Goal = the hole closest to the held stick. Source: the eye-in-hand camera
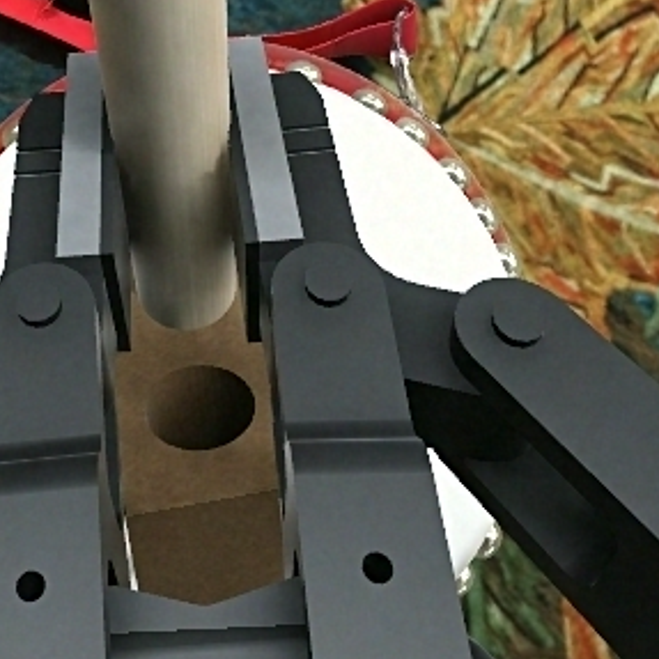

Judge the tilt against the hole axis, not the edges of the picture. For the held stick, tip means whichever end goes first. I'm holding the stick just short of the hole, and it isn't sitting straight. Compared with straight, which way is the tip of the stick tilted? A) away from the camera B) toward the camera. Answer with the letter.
A
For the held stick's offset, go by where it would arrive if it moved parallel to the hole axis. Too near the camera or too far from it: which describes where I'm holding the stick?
Too near the camera.
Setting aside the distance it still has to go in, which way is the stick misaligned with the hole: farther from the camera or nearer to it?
Nearer
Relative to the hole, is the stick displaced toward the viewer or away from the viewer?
Toward the viewer
